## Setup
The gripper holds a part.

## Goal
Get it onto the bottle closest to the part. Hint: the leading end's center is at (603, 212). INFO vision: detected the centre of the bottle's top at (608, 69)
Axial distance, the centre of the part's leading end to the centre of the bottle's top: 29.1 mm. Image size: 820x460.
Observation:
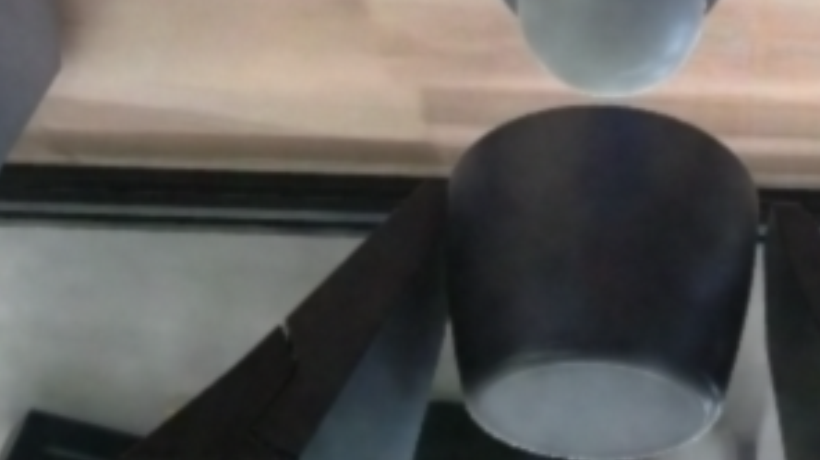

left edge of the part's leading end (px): (448, 204)
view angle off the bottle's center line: 45°
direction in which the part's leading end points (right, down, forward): [0.03, -0.76, 0.65]
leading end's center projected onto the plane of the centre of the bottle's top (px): (609, 70)
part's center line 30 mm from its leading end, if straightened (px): (593, 410)
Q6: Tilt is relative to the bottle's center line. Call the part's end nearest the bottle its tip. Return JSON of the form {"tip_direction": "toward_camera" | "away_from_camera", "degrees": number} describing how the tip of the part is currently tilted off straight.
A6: {"tip_direction": "away_from_camera", "degrees": 3}
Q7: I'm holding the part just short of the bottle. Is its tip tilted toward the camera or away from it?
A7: Away from the camera.
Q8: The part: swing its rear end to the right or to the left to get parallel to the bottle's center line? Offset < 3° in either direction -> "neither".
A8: neither
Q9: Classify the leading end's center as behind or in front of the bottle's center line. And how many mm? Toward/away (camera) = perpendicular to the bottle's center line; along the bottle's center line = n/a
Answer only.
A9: behind, 0.2 mm
